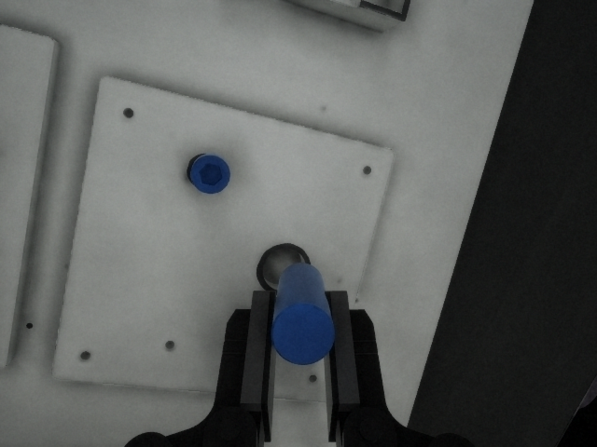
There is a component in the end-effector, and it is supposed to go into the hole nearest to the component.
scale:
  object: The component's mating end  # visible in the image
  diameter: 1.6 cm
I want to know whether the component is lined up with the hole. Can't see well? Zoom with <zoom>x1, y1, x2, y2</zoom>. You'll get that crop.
<zoom>250, 220, 440, 410</zoom>
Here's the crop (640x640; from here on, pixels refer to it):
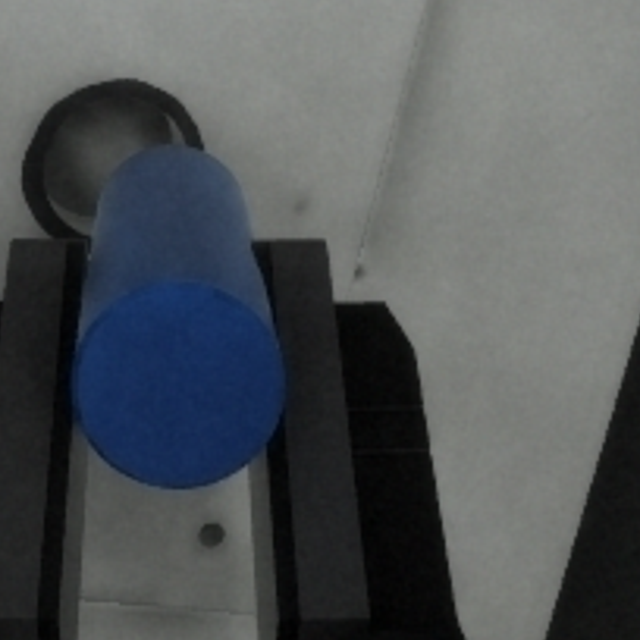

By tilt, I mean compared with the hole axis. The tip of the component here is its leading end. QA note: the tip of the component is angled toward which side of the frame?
Right

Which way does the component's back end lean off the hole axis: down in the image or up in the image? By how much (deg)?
Up, 5°

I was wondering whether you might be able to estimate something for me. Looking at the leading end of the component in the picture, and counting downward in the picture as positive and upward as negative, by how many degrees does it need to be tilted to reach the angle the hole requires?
-5°

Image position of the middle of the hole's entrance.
(116, 168)

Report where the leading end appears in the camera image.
(172, 217)

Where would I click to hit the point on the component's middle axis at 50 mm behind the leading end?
(174, 386)

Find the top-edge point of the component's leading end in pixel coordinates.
(172, 143)

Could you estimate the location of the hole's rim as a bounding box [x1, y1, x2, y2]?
[43, 96, 188, 239]

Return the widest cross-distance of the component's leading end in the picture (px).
150 px

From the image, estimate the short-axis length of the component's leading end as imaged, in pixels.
146 px

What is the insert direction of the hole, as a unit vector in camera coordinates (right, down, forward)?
[-0.24, -0.20, 0.95]

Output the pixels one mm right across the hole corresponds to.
8.4

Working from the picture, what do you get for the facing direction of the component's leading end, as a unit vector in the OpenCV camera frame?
[0.00, -0.12, 0.99]

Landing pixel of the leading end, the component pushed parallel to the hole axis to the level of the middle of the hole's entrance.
(133, 165)

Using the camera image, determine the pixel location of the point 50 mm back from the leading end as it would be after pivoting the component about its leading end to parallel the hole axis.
(332, 432)
